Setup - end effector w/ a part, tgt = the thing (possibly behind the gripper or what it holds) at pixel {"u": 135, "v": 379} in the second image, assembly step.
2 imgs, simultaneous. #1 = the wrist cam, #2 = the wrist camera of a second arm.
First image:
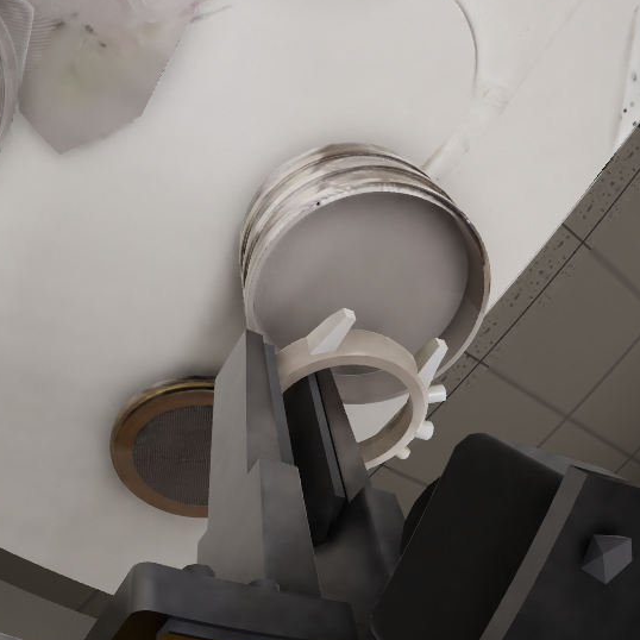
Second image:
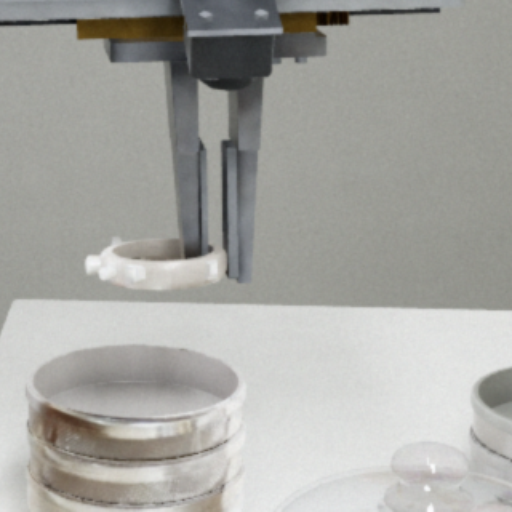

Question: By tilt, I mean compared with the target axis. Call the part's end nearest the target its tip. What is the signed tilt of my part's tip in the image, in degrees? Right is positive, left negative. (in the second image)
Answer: 2°
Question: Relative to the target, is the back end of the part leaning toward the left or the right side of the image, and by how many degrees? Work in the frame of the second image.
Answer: Toward the left side, 2 degrees
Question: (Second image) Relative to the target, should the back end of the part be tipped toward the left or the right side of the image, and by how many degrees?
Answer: Toward the right side, 2 degrees
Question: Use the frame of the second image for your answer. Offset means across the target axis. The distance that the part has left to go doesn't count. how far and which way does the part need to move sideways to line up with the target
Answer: 8 mm left
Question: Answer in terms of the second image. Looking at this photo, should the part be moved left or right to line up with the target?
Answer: It should be moved left.
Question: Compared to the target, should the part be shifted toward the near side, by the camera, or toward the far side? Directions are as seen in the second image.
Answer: Toward the near side, 14 mm.
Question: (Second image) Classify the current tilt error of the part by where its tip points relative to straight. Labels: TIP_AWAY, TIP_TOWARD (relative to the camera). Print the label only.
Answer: TIP_TOWARD
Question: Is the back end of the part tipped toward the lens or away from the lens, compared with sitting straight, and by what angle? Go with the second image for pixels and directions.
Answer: Away from the lens, 4°
